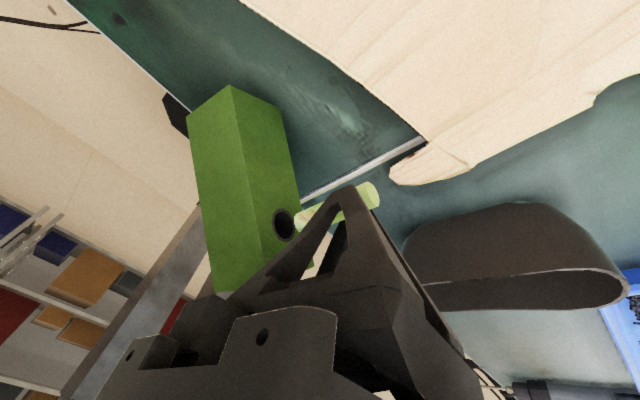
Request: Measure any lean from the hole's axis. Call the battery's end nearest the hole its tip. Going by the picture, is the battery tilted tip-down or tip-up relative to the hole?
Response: tip-down
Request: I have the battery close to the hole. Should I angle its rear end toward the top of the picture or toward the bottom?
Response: Bottom
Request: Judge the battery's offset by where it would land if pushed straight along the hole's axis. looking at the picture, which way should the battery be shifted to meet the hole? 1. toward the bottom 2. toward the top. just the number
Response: 2
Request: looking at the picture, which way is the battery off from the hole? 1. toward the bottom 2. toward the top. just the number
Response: 1
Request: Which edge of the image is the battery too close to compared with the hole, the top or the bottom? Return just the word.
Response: bottom
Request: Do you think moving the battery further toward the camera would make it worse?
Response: No
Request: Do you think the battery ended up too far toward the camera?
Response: No
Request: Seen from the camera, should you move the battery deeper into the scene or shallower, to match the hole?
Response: Shallower
